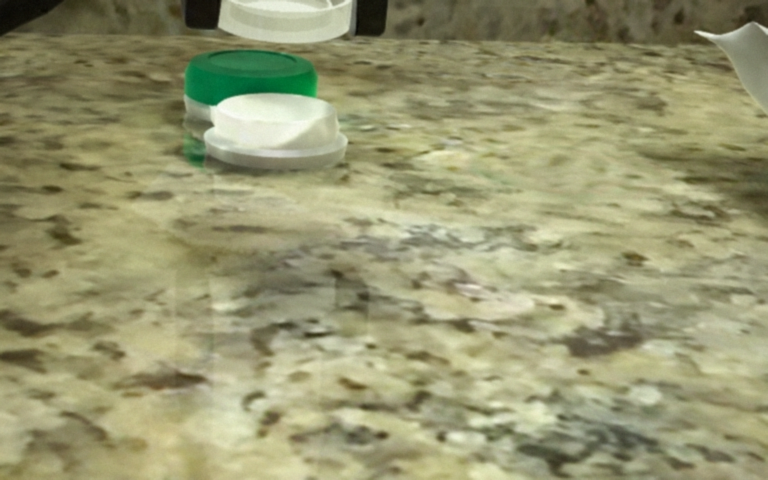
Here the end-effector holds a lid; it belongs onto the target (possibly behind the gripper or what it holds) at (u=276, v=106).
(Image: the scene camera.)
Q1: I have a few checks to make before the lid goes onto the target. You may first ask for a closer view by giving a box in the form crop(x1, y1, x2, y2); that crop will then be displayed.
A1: crop(200, 0, 400, 200)
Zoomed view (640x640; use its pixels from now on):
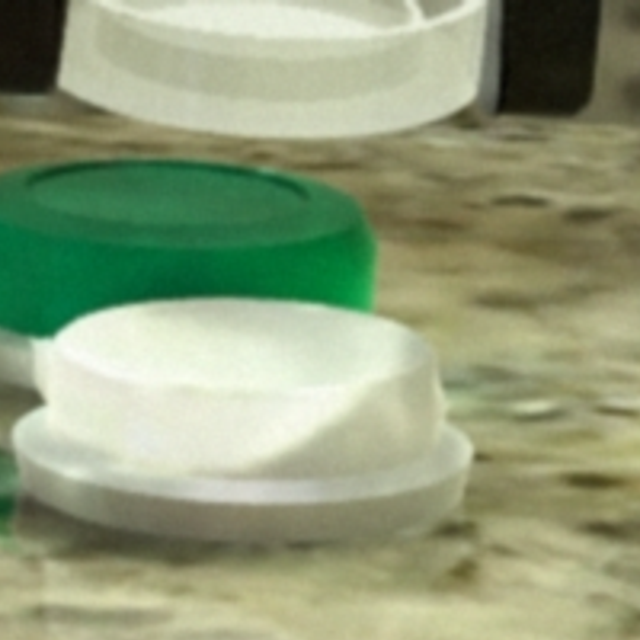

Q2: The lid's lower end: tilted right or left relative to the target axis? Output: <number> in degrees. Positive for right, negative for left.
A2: -1

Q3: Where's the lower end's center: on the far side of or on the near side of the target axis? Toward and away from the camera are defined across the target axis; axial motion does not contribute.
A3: Far side

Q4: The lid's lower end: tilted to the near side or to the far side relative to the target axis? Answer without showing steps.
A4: Far side
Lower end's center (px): [258, 64]
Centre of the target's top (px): [246, 341]
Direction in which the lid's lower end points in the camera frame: [-0.09, 0.90, 0.44]
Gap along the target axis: 19.3 mm
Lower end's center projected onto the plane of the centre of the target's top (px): [247, 335]
